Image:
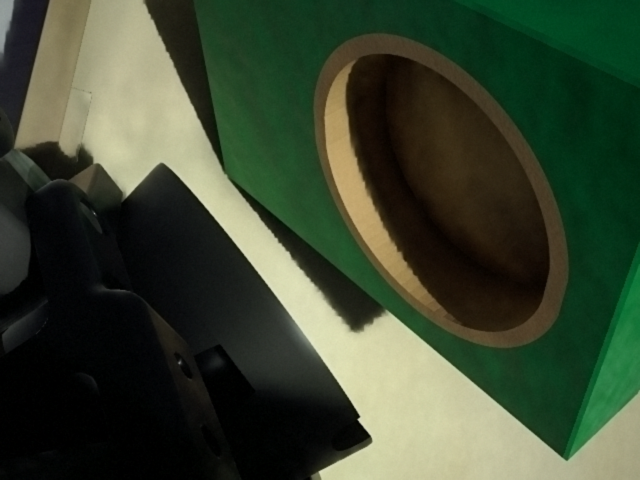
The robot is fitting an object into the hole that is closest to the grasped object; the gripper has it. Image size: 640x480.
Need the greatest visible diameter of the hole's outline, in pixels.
313 px
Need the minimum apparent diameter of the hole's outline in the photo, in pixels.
173 px
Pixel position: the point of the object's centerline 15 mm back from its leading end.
(196, 354)
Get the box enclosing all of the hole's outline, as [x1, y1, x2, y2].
[325, 54, 549, 331]
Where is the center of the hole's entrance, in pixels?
(423, 200)
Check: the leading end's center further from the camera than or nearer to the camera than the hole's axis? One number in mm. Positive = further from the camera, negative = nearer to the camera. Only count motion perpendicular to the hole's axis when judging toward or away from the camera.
-0.8
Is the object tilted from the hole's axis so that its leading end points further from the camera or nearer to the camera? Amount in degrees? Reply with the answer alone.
Nearer, 14.7°
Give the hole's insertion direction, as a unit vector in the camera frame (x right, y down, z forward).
[0.77, -0.48, 0.42]
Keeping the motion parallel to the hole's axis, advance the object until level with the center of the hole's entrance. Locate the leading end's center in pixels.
(424, 199)
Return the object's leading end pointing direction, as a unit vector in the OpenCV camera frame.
[0.79, -0.59, 0.17]
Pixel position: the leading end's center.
(263, 303)
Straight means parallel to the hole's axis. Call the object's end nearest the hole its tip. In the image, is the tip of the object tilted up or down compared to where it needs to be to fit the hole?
up
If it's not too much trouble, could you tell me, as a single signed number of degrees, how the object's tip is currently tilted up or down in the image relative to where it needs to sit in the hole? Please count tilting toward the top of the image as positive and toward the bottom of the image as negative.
+4.2°
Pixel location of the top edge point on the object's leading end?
(161, 167)
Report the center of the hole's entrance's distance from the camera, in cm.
15.7 cm
